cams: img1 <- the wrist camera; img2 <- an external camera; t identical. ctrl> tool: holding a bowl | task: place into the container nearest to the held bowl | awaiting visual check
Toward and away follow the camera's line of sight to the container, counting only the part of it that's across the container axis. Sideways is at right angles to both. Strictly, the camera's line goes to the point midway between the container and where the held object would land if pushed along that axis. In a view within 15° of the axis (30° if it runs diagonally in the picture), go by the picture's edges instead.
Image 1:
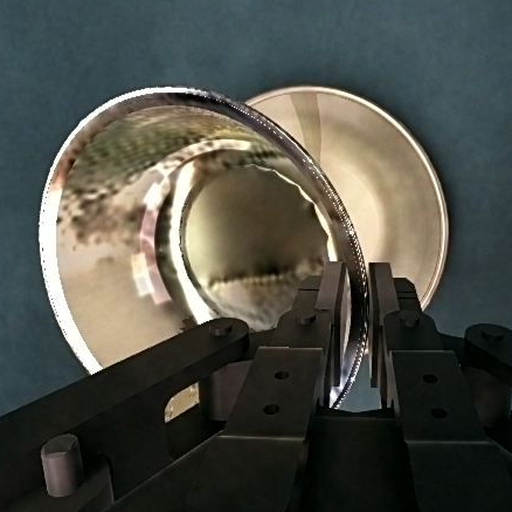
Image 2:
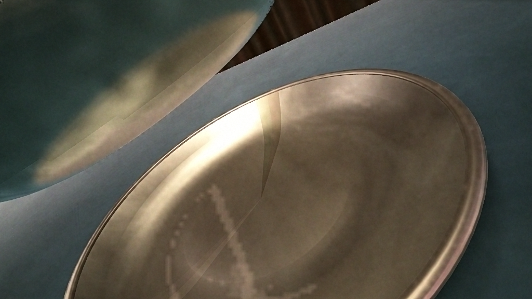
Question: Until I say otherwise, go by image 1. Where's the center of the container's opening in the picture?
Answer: [305, 229]
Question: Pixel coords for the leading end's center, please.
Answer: [253, 249]
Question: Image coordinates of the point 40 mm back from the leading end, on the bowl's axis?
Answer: [191, 281]
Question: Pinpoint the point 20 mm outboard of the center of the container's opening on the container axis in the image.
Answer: [289, 238]
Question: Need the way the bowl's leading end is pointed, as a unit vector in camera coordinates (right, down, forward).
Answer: [0.32, -0.21, 0.92]
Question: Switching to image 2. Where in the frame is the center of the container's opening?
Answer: [242, 170]
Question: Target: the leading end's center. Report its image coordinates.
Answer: [153, 91]
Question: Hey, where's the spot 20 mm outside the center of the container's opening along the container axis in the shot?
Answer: [212, 123]
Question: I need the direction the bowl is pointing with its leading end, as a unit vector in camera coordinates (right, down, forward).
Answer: [0.51, 0.71, 0.48]
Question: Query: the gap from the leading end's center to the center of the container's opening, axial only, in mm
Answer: 36.9 mm
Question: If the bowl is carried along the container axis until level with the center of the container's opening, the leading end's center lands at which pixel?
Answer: [218, 181]
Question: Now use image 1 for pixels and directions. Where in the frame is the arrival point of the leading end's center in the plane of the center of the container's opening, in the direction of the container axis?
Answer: [287, 232]
